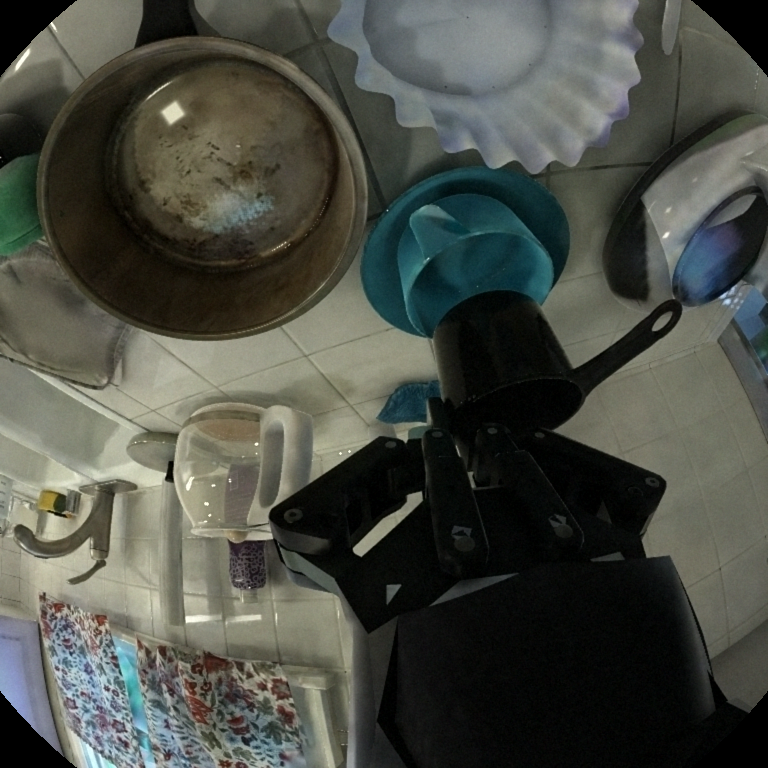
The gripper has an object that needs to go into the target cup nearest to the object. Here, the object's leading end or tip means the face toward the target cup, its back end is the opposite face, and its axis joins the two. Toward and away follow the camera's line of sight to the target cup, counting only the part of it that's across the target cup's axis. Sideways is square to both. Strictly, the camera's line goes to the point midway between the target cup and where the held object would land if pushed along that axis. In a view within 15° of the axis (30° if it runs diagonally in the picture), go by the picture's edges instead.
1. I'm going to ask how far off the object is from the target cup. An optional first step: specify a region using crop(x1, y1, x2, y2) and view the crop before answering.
crop(350, 160, 690, 500)
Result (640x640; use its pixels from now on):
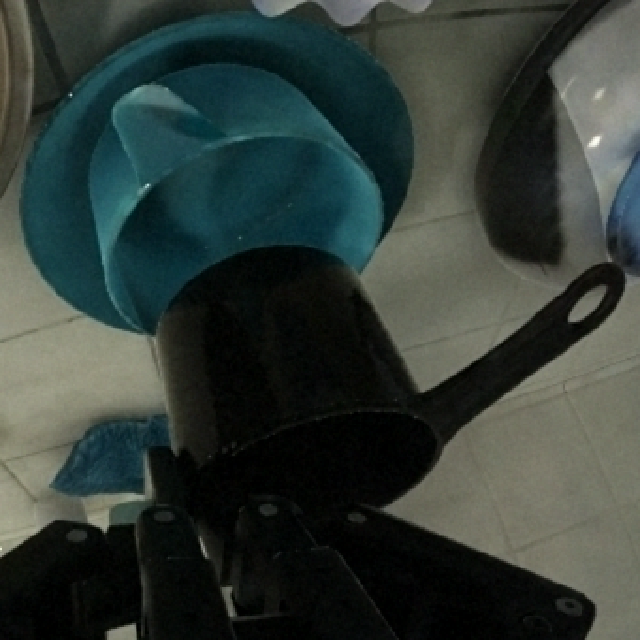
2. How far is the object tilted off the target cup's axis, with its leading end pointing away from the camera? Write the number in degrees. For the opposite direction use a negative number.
4
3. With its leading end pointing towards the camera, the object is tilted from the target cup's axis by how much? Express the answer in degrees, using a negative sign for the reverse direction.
-4
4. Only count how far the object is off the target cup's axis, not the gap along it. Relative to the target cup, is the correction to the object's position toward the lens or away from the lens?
Toward the lens
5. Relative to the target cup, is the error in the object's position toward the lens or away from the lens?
Away from the lens
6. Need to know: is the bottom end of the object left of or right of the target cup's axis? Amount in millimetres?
left, 5.6 mm
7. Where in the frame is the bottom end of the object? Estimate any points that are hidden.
[260, 320]
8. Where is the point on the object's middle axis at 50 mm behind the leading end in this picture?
[305, 454]
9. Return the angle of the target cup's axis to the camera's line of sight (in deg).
49°
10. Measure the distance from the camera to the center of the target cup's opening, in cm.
20.6 cm
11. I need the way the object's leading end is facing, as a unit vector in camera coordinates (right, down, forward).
[-0.08, -0.83, 0.55]
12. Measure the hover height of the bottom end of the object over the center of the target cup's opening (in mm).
14.3 mm
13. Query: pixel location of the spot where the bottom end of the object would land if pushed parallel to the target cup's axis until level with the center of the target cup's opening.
[247, 288]
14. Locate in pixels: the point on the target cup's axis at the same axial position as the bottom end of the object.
[266, 288]
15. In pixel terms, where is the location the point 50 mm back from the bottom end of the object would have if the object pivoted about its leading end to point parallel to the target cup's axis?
[311, 457]
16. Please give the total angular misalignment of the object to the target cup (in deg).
4°
